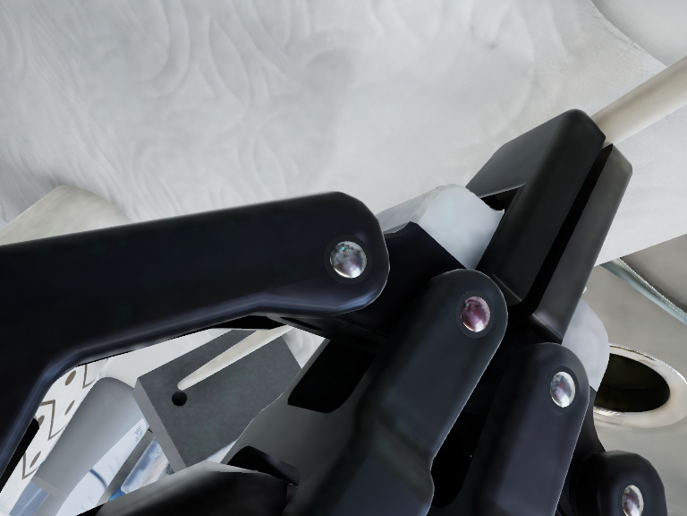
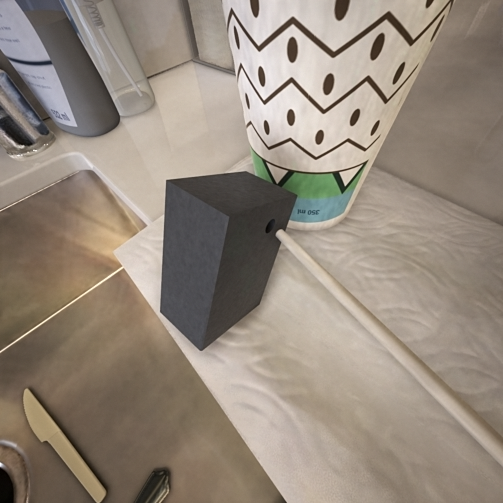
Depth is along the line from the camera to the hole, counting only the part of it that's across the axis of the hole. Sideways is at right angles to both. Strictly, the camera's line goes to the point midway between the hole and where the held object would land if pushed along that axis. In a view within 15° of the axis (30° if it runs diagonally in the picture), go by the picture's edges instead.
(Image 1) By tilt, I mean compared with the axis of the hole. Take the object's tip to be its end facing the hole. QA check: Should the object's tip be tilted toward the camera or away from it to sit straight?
The tip should be tilted 6° away from the camera.
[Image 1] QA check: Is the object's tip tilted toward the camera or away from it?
The tip is tilted 6° toward the camera.
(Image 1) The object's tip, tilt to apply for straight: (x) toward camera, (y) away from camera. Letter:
y
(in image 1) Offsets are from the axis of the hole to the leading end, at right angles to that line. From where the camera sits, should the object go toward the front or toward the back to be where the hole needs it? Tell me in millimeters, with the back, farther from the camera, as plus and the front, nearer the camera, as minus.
-4 mm
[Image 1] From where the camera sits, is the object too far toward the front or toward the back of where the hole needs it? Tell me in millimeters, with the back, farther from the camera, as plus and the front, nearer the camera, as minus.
+4 mm
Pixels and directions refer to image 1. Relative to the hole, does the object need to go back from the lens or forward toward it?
Forward toward the lens, 4 mm.
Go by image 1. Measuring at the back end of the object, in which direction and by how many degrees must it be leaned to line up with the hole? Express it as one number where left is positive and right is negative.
+13°
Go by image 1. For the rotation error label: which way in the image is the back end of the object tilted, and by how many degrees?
Right, 13°
